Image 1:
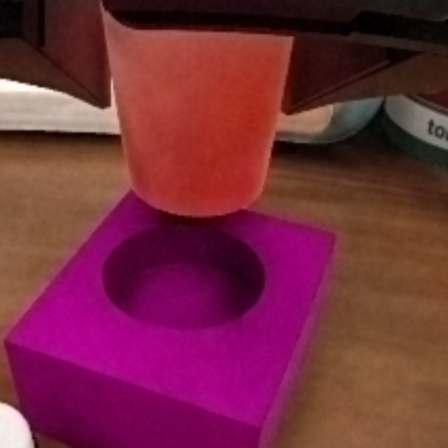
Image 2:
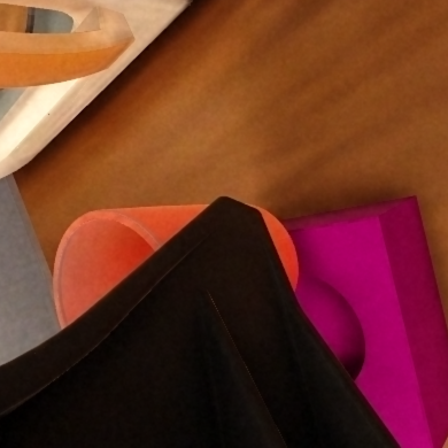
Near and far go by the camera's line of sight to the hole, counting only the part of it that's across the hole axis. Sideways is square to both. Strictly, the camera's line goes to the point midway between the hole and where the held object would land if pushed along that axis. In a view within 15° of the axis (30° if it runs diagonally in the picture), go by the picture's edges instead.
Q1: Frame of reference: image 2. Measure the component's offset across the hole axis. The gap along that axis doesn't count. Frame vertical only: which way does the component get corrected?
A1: Toward the bottom
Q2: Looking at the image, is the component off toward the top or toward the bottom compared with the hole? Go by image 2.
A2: It's off toward the top of the image.
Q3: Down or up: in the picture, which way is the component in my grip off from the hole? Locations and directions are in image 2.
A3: up
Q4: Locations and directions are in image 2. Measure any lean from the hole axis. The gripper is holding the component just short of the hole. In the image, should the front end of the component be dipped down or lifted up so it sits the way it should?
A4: up
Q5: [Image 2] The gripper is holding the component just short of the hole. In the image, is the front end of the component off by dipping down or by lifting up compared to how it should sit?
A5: down
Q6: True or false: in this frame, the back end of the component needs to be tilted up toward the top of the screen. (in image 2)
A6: False
